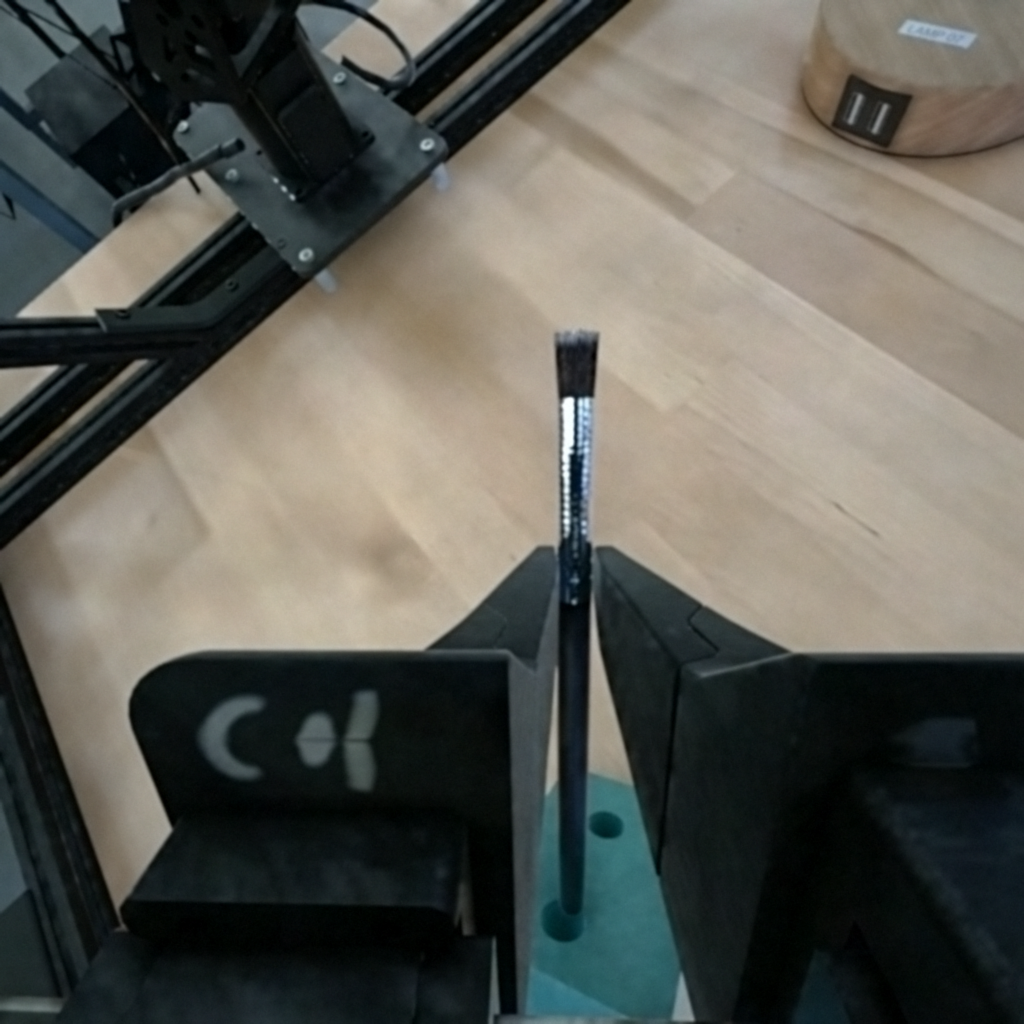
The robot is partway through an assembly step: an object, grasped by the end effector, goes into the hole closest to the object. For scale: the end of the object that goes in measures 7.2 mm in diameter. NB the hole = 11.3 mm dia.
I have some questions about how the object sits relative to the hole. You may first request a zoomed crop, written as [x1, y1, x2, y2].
[500, 790, 680, 970]
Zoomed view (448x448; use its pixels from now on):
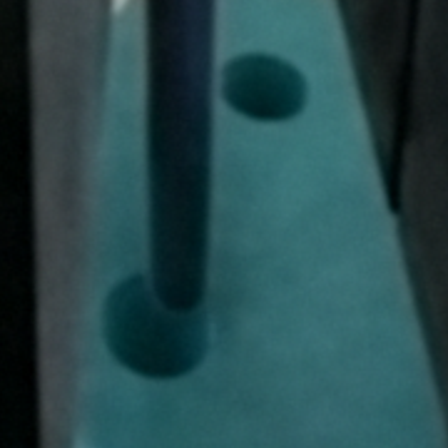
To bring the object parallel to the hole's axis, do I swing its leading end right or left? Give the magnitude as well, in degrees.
0 degrees
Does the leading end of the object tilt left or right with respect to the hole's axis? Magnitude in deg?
0 degrees
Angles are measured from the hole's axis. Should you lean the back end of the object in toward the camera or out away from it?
away
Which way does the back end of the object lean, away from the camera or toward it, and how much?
Toward the camera, 4 degrees.
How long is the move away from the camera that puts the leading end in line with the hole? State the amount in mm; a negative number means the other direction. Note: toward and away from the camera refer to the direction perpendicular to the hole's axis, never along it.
-1.8
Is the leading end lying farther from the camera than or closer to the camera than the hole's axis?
Farther
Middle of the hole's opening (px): [156, 323]
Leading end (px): [178, 291]
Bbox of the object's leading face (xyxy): [146, 261, 210, 323]
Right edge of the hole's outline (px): [213, 329]
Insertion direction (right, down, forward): [0.01, 0.99, 0.15]
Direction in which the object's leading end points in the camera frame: [0.02, 0.98, 0.22]
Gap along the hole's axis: 2.0 mm
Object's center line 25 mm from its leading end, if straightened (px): [181, 69]
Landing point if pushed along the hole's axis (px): [178, 308]
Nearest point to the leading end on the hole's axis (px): [156, 306]
